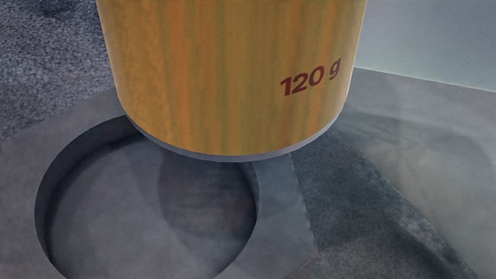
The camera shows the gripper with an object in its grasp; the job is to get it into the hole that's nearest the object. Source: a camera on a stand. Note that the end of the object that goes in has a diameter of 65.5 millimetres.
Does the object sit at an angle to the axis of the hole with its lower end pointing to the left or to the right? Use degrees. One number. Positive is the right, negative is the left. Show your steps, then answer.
Lower end at (233, 77)
20 mm back along its center line: (232, 17)
If it were straight, that would be at (236, 21)
The difference has a component of 2.8 px to the left
At about 3.86 px/mm, that's 2.8 / 3.86 = 0.7 mm
Its back end leans asin(0.7 / 20) = 2° that way, so its lower end points to the right
=> 2

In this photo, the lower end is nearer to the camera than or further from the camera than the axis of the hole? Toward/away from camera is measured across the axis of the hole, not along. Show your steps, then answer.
Lower end at (233, 77), hole at (150, 193)
Gap along the axis ≈ 28.6 mm
Pushed straight in, it lands at (230, 139)
Its miss has a component of 49.5 px further from the camera
Scale that way ≈ 2.56 px/mm
Offset = 49.5 / 2.56 = 19.3 mm
=> Further

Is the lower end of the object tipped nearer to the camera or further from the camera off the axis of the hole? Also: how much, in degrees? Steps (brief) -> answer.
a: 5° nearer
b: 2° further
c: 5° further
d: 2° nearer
If it were straight, the object would be seen about 46° from end-on
It's seen about 51° from end-on
Its back end leans 51 - 46 = 5° further from the camera, so its lower end points nearer to the camera
=> a

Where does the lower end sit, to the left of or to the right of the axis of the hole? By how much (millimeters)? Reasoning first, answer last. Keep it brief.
Lower end at (233, 77), hole at (150, 193)
Gap along the axis ≈ 28.6 mm
Pushed straight in, it lands at (230, 139)
Its miss has a component of 82.4 px to the right
Scale that way ≈ 3.16 px/mm
Offset = 82.4 / 3.16 = 26.1 mm
=> Right, 26.1 mm
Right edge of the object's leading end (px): (343, 70)
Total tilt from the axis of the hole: 6°
